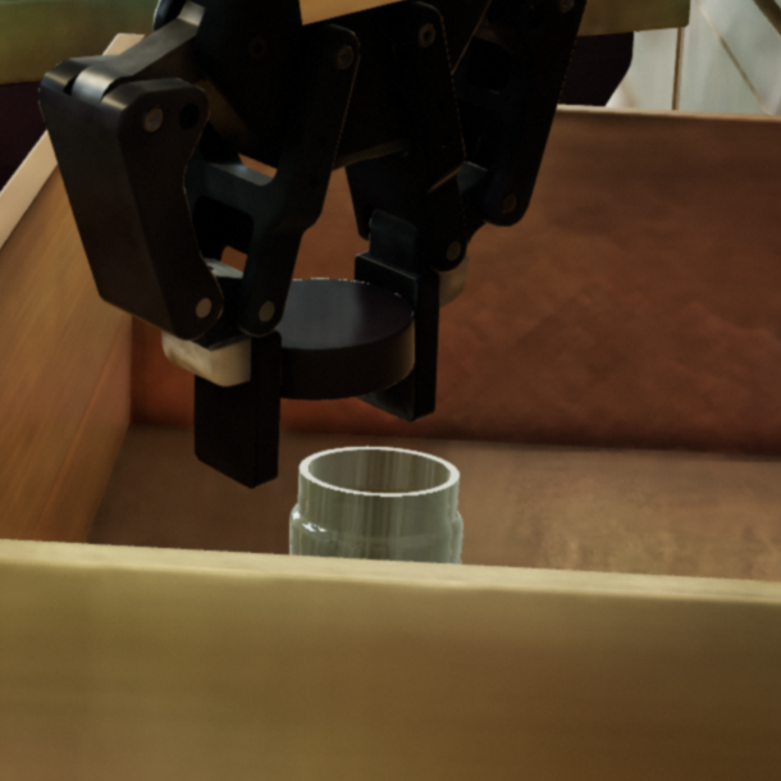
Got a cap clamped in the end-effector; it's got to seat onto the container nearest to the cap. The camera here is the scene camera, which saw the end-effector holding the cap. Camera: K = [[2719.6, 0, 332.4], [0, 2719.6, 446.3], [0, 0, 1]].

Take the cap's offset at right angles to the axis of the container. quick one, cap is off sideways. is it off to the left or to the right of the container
to the left

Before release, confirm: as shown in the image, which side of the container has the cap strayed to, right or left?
Left

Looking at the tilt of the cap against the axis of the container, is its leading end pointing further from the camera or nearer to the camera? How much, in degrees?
Further, 8 deg

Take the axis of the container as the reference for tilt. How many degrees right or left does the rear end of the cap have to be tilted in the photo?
3° right.

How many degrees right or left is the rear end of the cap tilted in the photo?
3° left.

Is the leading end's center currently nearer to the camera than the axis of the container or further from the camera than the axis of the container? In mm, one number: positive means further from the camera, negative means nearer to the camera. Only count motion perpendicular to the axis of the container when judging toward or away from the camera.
-22.4

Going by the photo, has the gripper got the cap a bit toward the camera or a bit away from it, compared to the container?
A bit toward the camera, 22.4 mm.

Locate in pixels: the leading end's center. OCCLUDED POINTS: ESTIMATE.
(317, 361)

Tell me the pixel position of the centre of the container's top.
(379, 470)

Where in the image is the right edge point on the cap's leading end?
(414, 361)

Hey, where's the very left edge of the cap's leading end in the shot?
(221, 362)

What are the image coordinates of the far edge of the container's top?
(379, 446)

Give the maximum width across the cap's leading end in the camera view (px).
193 px

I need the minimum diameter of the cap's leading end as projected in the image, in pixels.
76 px

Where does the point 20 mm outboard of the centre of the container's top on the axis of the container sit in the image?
(382, 390)

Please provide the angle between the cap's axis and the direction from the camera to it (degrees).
67 deg

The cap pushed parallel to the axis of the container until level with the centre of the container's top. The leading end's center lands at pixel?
(312, 497)

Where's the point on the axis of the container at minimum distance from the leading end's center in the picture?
(384, 338)
